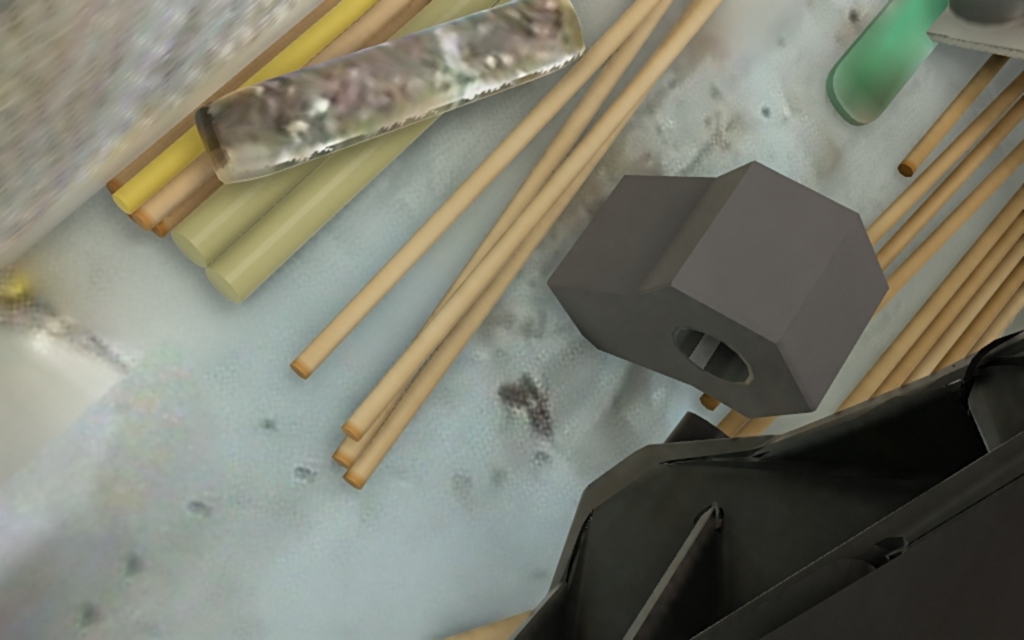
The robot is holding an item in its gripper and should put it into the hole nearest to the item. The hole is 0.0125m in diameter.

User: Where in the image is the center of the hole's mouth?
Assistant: (712, 356)
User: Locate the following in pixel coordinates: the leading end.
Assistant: (717, 434)
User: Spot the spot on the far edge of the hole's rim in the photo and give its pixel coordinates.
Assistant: (704, 370)
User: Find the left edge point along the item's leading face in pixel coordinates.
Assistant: (686, 411)
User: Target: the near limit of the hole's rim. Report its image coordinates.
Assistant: (720, 341)
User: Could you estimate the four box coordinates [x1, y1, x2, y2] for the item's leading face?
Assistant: [686, 411, 748, 458]
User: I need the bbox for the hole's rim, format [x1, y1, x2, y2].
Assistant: [676, 329, 749, 382]
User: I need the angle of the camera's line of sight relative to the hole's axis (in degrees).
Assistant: 66.6
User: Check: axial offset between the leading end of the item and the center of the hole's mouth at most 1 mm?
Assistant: No
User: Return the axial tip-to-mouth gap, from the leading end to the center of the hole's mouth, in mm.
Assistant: 13
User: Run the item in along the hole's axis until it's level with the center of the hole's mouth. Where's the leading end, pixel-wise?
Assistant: (764, 360)
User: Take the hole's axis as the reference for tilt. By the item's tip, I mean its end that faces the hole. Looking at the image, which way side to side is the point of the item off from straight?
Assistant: Right
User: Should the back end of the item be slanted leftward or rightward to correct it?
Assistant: It should be slanted rightward.
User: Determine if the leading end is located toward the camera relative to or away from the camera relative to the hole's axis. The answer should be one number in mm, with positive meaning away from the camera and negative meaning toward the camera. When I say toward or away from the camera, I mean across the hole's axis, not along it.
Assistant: -9
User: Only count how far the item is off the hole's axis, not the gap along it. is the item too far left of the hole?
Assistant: no
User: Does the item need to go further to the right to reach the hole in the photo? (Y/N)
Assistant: N
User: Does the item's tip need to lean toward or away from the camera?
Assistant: It needs to lean away from the camera.
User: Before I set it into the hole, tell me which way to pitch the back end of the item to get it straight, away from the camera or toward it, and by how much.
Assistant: Toward the camera by 12.2°
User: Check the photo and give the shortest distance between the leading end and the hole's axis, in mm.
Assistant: 11
